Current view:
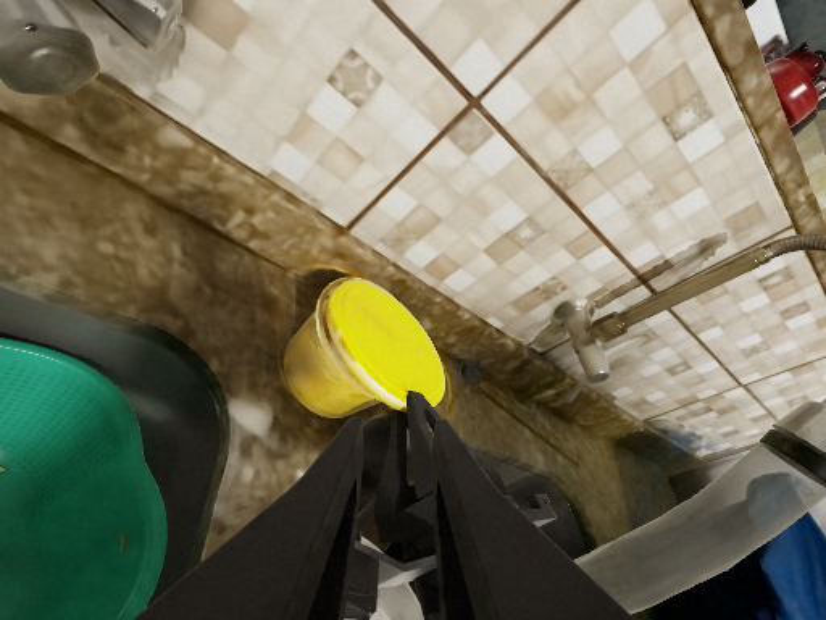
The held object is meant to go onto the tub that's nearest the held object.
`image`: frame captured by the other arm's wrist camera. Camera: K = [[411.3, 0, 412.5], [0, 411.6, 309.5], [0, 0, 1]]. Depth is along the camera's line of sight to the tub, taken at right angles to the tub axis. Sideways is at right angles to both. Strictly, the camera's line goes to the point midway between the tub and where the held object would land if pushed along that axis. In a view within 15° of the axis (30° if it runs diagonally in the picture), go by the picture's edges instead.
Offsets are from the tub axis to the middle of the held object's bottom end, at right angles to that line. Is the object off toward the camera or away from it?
toward

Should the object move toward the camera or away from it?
away

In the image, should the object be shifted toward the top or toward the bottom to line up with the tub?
Toward the top

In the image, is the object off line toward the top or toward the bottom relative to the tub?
Toward the bottom

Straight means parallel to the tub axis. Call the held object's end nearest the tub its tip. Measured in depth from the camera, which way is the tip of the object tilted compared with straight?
Toward the camera

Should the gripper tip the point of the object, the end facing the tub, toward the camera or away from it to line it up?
Away from it

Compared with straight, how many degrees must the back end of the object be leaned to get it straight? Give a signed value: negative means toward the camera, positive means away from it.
-10°

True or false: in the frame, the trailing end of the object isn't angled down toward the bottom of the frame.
True
